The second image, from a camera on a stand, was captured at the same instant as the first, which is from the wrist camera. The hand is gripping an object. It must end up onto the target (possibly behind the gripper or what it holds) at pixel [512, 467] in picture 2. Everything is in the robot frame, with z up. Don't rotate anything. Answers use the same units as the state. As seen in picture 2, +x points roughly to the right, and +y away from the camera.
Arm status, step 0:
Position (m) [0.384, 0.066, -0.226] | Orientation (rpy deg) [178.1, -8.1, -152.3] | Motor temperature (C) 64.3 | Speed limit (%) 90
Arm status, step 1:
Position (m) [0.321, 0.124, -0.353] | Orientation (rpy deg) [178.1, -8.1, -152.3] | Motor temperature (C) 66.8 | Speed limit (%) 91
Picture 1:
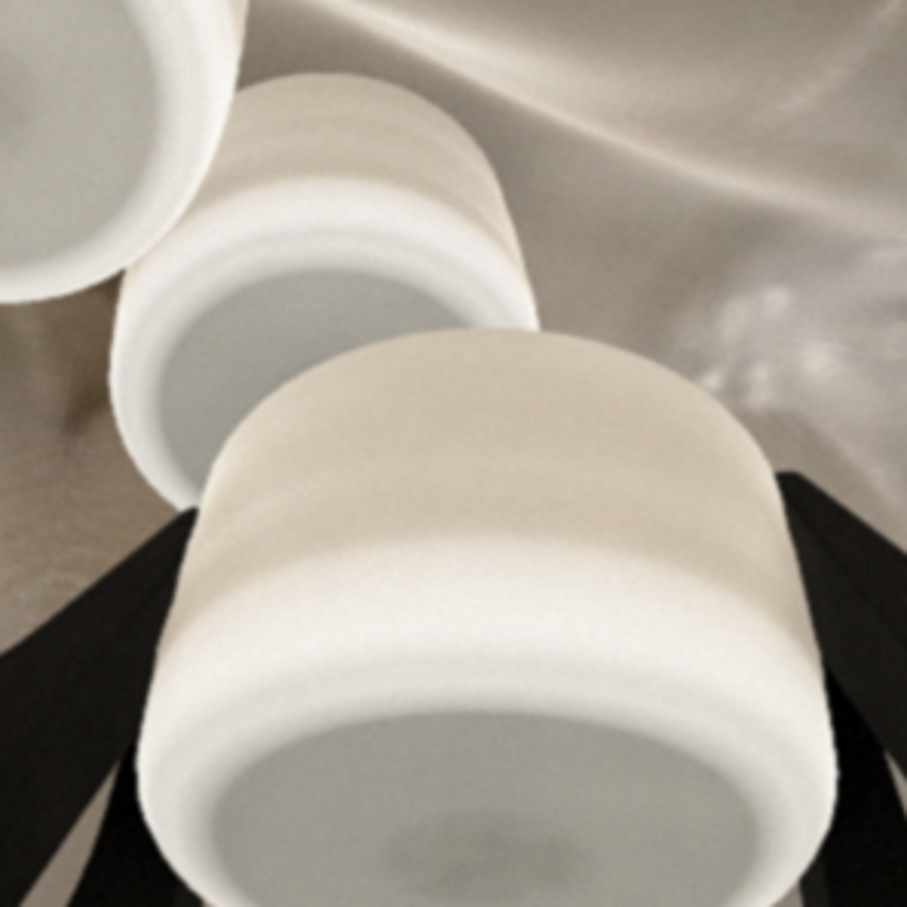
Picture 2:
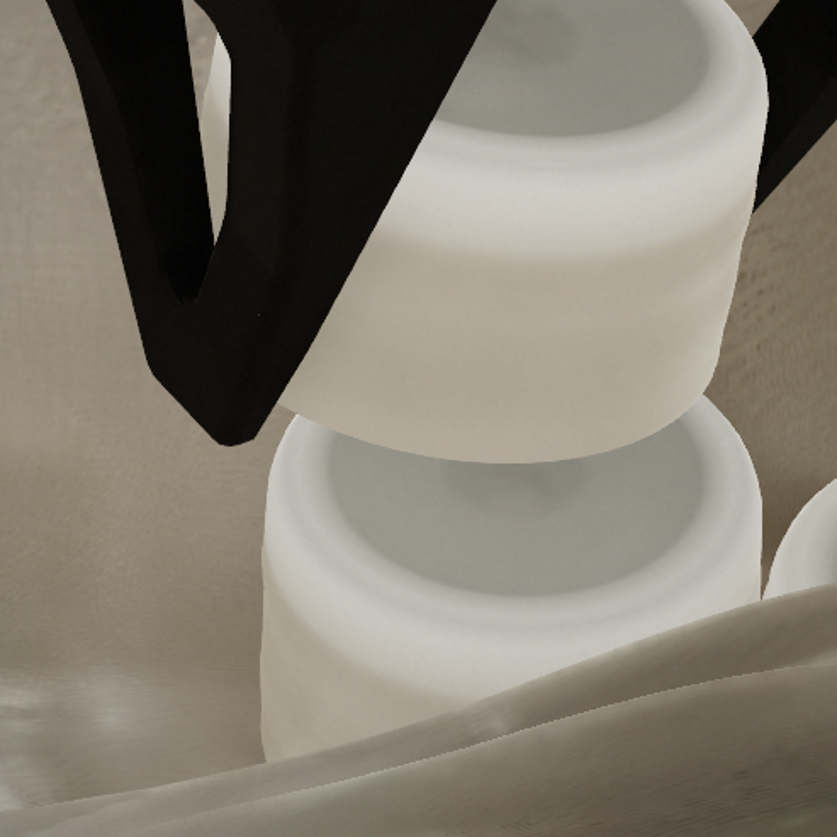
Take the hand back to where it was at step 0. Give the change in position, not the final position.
[0.063, -0.058, 0.127]
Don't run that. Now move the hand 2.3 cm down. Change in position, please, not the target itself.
[0.000, 0.000, -0.023]
